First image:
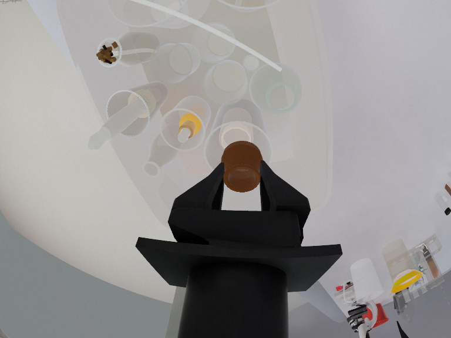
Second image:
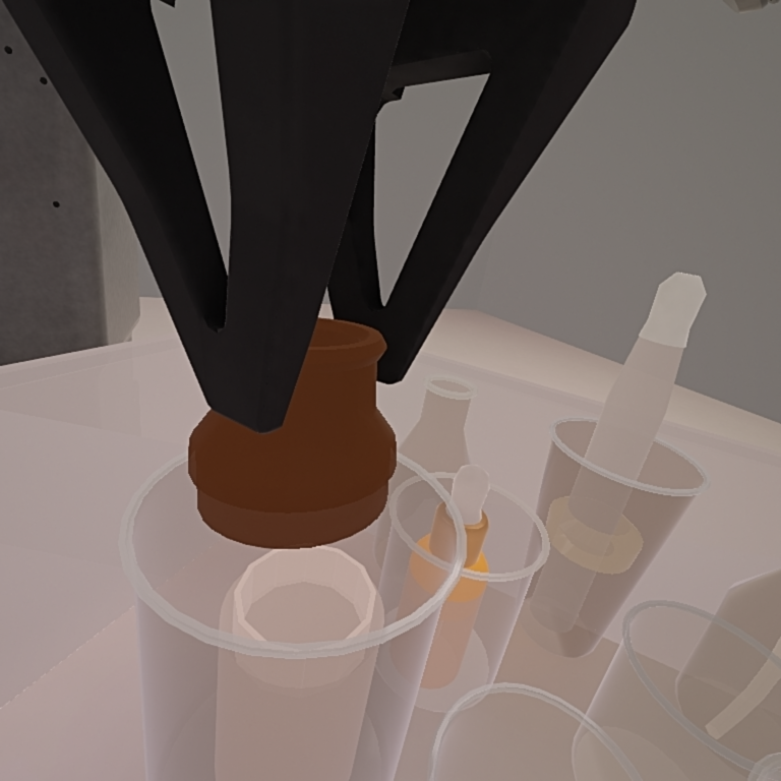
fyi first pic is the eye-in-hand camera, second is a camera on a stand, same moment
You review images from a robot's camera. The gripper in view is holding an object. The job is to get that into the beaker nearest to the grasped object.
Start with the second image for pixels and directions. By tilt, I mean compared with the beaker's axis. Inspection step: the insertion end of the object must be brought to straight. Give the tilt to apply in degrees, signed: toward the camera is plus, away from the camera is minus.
-3.8°

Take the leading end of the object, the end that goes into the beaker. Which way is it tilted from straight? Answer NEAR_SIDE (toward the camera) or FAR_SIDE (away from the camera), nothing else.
NEAR_SIDE

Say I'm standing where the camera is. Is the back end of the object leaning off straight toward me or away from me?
Away

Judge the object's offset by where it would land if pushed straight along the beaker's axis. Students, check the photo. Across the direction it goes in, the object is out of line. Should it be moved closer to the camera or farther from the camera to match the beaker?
Farther

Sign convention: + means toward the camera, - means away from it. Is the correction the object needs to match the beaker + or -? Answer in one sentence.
The correction is -.

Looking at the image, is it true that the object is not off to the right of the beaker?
Yes

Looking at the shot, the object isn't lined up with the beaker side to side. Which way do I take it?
Right

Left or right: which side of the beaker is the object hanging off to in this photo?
left

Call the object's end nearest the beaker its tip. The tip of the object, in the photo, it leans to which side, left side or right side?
right

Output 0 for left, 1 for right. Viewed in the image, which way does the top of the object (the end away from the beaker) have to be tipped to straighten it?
1
